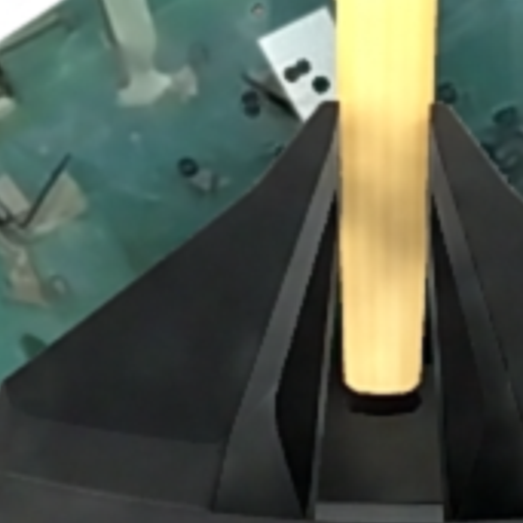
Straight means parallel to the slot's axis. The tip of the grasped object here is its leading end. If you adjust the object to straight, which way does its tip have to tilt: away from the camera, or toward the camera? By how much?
Away from the camera, 16 degrees
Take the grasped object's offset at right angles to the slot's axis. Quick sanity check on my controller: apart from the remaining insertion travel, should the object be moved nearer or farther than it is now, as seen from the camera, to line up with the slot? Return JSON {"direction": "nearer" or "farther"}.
{"direction": "nearer"}
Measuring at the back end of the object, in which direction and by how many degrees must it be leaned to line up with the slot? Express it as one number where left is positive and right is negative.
+2°
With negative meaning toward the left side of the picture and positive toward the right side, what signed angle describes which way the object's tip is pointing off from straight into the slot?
-2°
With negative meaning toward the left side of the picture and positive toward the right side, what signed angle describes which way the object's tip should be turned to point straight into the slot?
+2°
